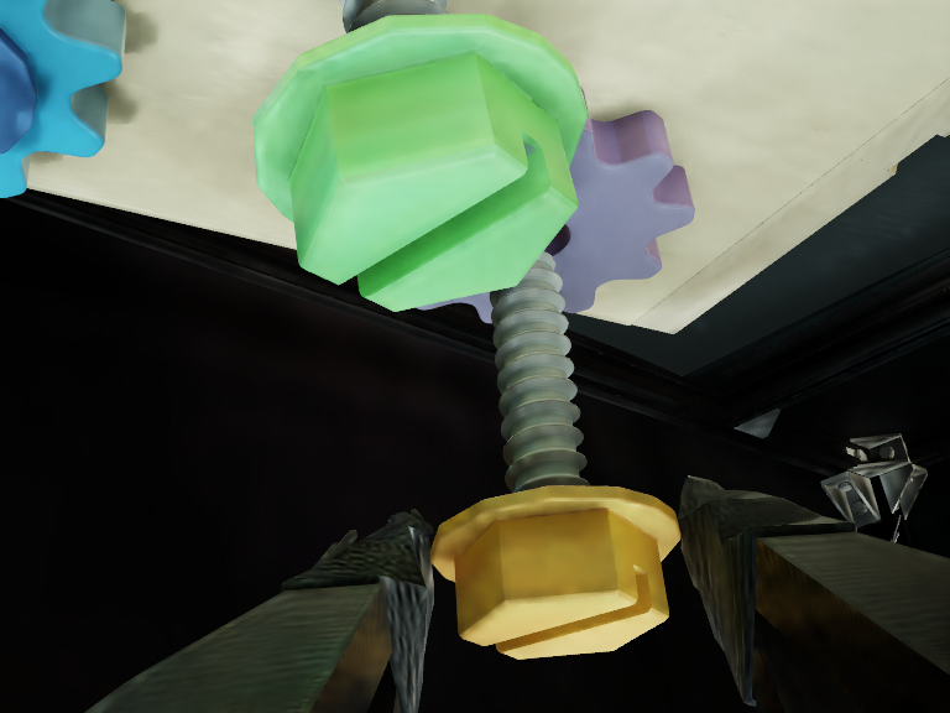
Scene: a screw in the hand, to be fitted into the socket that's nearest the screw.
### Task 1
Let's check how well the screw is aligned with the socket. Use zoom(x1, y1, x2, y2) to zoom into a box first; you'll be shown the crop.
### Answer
zoom(250, 140, 700, 590)
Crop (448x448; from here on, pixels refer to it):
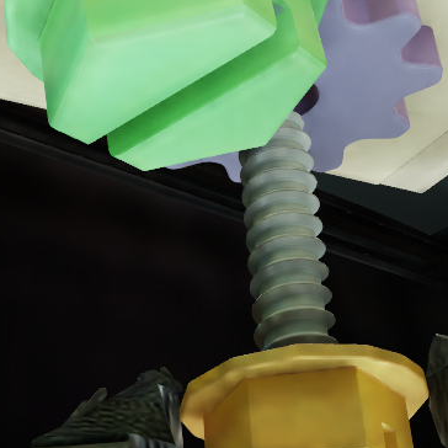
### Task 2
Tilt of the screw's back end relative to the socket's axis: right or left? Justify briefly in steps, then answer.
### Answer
Leading end at (270, 125)
50 mm back along its center line: (302, 416)
If it were straight, that would be at (313, 425)
The difference has a component of 10.1 px left
At about 7.31 px/mm, that's 10.1 / 7.31 = 1.4 mm
Its back end leans asin(1.4 / 50) = 2° that way, so its leading end points right
Final answer: Left
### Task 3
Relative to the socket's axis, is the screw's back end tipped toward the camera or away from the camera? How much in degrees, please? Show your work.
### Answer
Leading end at (270, 125)
50 mm back along its center line: (302, 416)
If it were straight, that would be at (313, 425)
The difference has a component of 8.9 px toward the camera
At about 2.08 px/mm, that's 8.9 / 2.08 = 4.3 mm
Its back end leans asin(4.3 / 50) = 5° that way, so its leading end points away from the camera
Final answer: 5 degrees toward
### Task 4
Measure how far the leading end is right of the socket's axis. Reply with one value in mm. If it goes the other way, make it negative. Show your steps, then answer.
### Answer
Leading end at (270, 125), socket at (278, 100)
Gap along the axis ≈ 4.9 mm
Pushed straight in, it lands at (266, 101)
Its miss has a component of 12.2 px left
Scale that way ≈ 6.08 px/mm
Offset = 12.2 / 6.08 = 2.0 mm
Final answer: -2.0
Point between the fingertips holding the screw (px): (298, 370)
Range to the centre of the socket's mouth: 16.7 cm
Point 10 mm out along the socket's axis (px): (286, 151)
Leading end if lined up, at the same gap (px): (282, 124)
